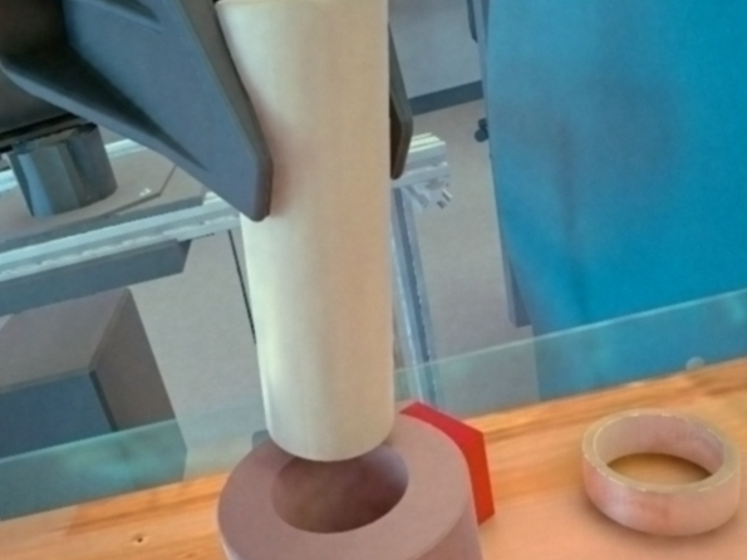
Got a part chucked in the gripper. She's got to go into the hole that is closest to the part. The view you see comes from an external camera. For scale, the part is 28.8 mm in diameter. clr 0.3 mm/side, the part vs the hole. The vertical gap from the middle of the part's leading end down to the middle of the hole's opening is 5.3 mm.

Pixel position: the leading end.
[329, 420]
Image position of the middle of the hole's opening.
[338, 482]
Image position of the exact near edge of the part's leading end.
[339, 462]
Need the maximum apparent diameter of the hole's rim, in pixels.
140 px
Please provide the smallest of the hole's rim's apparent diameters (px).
91 px
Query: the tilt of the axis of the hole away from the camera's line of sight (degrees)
52°
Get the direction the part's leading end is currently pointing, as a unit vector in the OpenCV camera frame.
[0.10, 0.88, 0.47]
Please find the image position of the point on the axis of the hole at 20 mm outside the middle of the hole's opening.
[318, 402]
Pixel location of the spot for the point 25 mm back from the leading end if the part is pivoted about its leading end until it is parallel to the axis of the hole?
[305, 324]
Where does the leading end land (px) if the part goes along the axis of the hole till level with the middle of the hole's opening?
[334, 439]
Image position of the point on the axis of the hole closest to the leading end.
[333, 462]
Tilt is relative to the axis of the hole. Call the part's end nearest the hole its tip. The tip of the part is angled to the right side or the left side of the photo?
It is angled to the left side.
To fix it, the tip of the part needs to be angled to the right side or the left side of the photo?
It needs to be angled to the right side.
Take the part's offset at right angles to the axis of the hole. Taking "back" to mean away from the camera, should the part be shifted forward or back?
forward
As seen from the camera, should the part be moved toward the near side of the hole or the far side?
near
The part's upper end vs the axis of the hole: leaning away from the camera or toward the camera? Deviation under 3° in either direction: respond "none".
Toward
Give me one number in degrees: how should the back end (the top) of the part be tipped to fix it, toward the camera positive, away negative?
-5°
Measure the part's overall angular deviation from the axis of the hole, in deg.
9°
